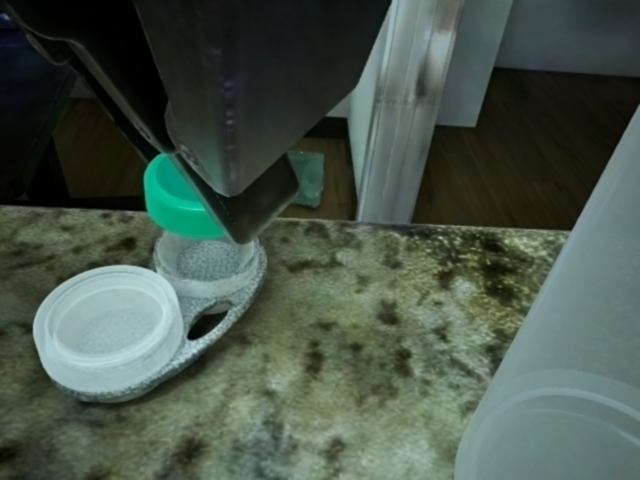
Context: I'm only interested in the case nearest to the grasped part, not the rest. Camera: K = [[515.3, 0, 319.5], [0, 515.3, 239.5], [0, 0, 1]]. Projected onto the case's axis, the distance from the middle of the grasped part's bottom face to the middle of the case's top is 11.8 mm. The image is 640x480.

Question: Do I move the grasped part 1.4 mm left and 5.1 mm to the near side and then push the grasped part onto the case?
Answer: No. Swing the grasped part's back end 3° to the far side, pivoting on its leading end. Then make that move, and slide it straight on.
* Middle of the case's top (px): [206, 245]
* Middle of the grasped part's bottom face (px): [208, 198]
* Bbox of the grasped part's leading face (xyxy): [146, 164, 268, 239]
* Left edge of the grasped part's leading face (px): [146, 202]
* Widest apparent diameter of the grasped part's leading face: 122 px
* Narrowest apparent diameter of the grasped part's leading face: 74 px
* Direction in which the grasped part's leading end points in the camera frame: [-0.09, 0.73, 0.68]
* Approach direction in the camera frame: [-0.08, 0.76, 0.64]
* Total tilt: 3°
